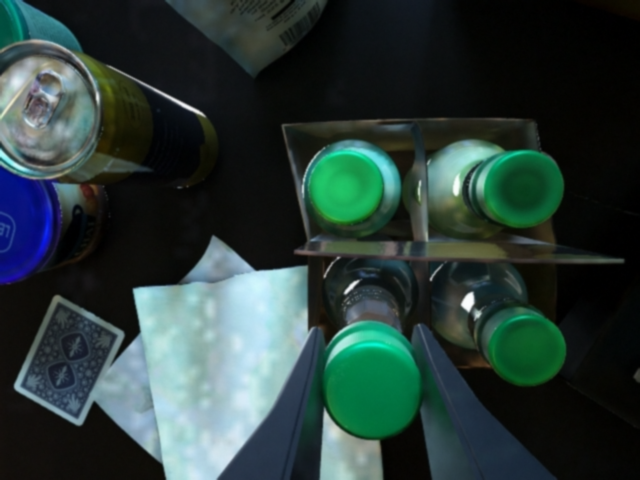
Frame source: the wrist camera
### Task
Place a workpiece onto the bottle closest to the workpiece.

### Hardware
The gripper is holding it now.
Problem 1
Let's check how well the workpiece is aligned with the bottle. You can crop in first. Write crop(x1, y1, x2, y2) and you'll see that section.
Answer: crop(270, 280, 440, 450)
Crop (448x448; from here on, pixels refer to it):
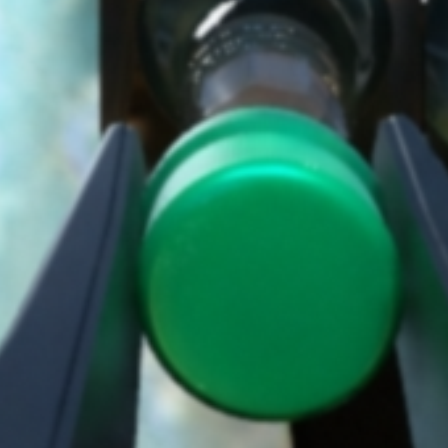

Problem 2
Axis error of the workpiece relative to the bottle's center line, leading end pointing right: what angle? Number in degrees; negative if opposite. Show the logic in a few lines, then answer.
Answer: Leading end at (261, 223)
10 mm back along its center line: (265, 257)
If it were straight, that would be at (262, 261)
The difference has a component of 2.7 px right
At about 10.13 px/mm, that's 2.7 / 10.13 = 0.3 mm
Its rear end leans asin(0.3 / 10) = 2° that way, so its leading end points left
=> -2

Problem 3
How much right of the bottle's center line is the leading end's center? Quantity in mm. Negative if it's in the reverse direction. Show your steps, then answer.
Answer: Leading end at (261, 223), bottle at (267, 151)
Gap along the axis ≈ 28.5 mm
Pushed straight on, it lands at (259, 140)
Its miss has a component of 7.6 px left
Scale that way ≈ 7.64 px/mm
Offset = 7.6 / 7.64 = 1.0 mm
=> -1.0

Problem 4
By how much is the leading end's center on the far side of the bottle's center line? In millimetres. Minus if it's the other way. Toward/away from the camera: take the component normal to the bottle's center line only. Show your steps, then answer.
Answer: Leading end at (261, 223), bottle at (267, 151)
Gap along the axis ≈ 28.5 mm
Pushed straight on, it lands at (259, 140)
Its miss has a component of 10.7 px towards the camera
Scale that way ≈ 7.39 px/mm
Offset = 10.7 / 7.39 = 1.4 mm
=> -1.4
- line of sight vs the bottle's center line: 18°
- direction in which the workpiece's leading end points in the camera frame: [0.08, -0.07, 0.99]
